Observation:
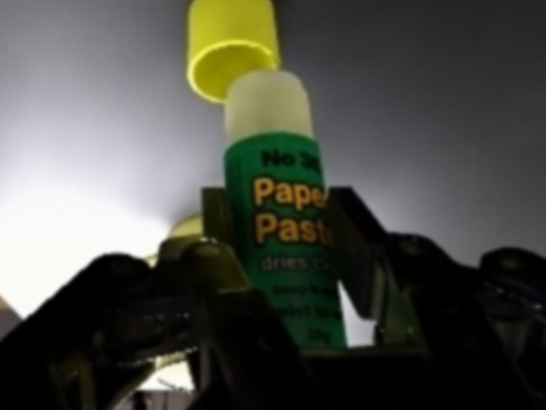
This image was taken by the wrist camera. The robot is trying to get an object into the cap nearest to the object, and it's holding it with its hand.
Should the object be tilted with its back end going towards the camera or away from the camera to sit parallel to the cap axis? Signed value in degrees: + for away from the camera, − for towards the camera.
-6.6
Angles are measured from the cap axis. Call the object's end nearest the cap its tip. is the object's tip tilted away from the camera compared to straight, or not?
no
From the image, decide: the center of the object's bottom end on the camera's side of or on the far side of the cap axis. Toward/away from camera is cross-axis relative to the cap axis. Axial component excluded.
Far side
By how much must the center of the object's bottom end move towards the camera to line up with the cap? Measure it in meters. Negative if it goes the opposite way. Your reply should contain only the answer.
0.0056
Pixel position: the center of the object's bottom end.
[264, 90]
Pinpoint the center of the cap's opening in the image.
[234, 74]
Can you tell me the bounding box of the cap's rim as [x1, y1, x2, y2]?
[193, 44, 276, 100]
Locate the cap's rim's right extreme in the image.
[276, 70]
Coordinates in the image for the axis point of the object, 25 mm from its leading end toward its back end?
[271, 156]
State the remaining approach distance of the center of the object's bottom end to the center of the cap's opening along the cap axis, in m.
0.0032 m
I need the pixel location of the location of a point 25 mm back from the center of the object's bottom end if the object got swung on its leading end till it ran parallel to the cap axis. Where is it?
[270, 152]
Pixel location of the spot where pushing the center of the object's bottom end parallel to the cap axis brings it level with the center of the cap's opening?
[263, 82]
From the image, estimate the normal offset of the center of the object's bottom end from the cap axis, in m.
0.0110
